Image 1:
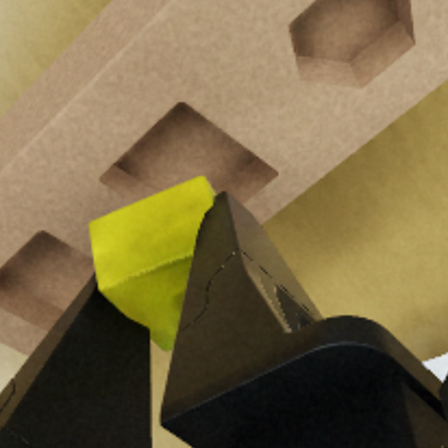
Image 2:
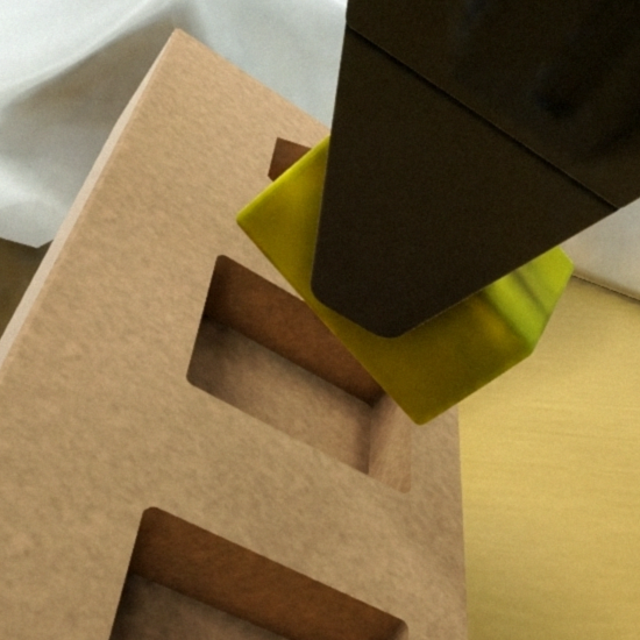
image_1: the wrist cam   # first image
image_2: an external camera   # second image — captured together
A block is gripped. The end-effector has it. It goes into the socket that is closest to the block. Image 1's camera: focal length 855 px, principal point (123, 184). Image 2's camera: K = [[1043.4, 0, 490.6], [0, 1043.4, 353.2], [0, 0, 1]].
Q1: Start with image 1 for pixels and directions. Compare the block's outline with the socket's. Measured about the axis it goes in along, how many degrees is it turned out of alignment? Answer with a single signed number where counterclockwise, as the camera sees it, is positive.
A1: -20 degrees

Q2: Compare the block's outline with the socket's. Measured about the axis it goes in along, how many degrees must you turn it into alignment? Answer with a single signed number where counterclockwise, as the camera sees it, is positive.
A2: +20 degrees

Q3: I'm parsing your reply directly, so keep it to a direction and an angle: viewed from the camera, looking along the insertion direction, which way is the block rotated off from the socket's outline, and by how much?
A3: clockwise 20°

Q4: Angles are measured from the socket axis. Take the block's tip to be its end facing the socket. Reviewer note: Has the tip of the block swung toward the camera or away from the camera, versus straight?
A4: The tip has swung 9° toward the camera.

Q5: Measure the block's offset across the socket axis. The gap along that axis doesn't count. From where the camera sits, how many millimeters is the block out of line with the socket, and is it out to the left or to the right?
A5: 6 mm, to the left

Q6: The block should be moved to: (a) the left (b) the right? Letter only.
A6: b

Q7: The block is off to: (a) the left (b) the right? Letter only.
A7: a
